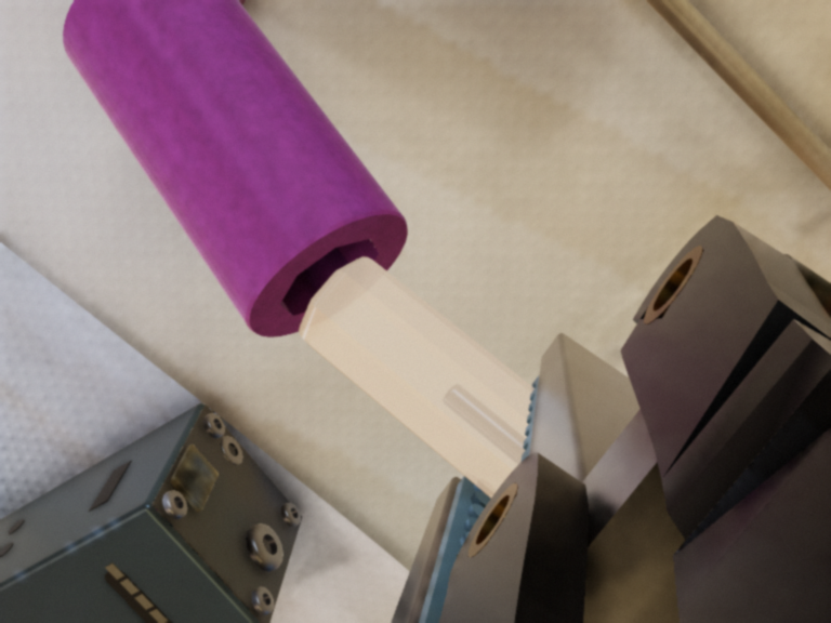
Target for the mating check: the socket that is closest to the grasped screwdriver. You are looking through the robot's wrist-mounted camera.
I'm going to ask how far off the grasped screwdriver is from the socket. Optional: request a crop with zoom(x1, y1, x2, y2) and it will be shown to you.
zoom(100, 120, 570, 590)
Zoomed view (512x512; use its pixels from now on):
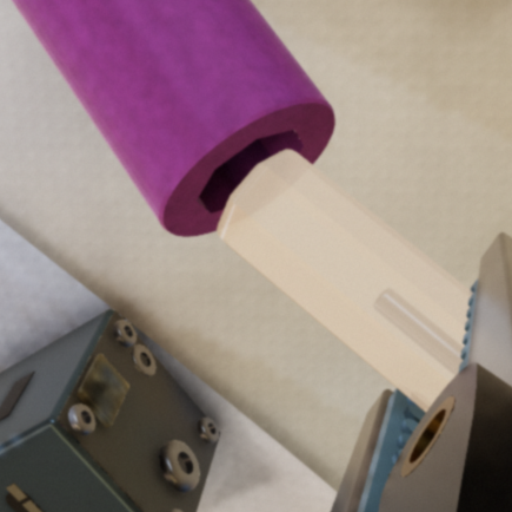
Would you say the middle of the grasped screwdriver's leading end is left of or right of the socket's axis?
left
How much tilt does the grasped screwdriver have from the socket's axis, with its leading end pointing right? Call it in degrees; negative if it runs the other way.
-14
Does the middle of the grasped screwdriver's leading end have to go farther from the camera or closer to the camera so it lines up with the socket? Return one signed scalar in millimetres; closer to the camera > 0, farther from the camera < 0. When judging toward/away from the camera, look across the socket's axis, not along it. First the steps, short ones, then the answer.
Leading end at (252, 192), socket at (251, 172)
Gap along the axis ≈ 6.6 mm
Pushed straight in, it lands at (225, 154)
Its miss has a component of 29.4 px closer to the camera
Scale that way ≈ 2.85 px/mm
Offset = 29.4 / 2.85 = 10.3 mm
Final answer: -10.3
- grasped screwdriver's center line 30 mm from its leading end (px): (429, 337)
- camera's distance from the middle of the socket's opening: 15.6 cm
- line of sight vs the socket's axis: 68°
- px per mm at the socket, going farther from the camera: 2.7
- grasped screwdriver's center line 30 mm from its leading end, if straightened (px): (384, 377)
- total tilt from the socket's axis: 15°
